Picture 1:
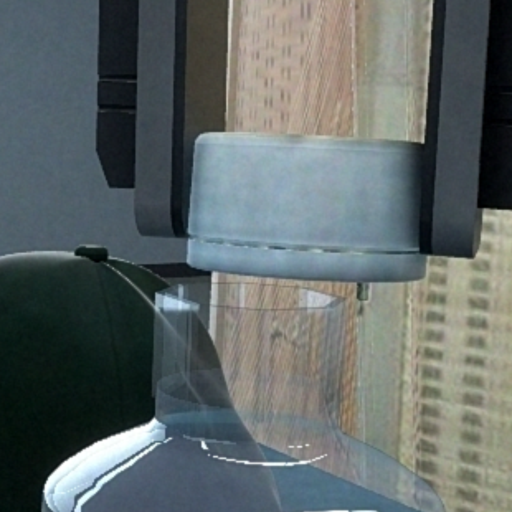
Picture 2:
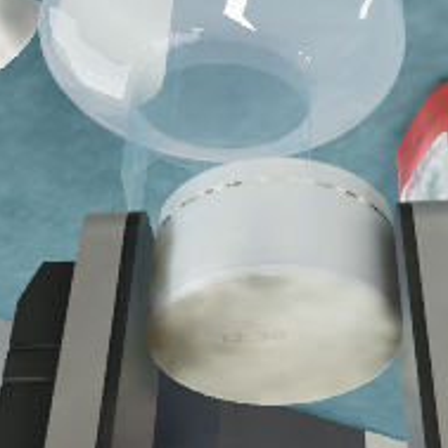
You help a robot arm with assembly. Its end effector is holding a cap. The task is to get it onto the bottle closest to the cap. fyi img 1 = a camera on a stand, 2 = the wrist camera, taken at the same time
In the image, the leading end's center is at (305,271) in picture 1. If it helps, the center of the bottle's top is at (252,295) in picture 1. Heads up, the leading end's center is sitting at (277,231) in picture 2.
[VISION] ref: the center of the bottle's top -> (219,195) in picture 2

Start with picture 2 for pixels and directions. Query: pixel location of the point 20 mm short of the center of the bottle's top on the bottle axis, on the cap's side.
(211,330)

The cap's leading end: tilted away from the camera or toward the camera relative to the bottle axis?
Away

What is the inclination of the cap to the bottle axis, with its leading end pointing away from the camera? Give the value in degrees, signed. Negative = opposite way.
3

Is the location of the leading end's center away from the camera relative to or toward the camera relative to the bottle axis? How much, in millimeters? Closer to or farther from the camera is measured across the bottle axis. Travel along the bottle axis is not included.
Away, 2.0 mm

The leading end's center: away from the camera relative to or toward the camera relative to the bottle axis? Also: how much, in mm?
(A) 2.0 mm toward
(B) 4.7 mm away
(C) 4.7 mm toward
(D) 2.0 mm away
D

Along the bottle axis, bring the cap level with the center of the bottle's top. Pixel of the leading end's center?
(277,205)

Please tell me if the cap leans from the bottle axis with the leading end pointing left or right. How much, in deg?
0°

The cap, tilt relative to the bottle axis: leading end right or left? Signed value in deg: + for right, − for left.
0

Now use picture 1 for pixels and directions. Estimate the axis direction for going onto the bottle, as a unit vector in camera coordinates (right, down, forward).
[-0.04, 1.00, 0.05]

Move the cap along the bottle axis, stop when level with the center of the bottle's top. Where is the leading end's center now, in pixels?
(304,302)

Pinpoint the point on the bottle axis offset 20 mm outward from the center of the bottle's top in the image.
(258,149)

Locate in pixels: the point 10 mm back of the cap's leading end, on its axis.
(309,196)

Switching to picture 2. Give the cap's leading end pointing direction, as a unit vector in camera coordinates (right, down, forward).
[-0.06, -0.72, 0.69]

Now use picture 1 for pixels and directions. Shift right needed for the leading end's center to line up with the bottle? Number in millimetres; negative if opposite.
-7.0

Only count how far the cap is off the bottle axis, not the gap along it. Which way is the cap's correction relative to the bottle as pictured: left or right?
Left
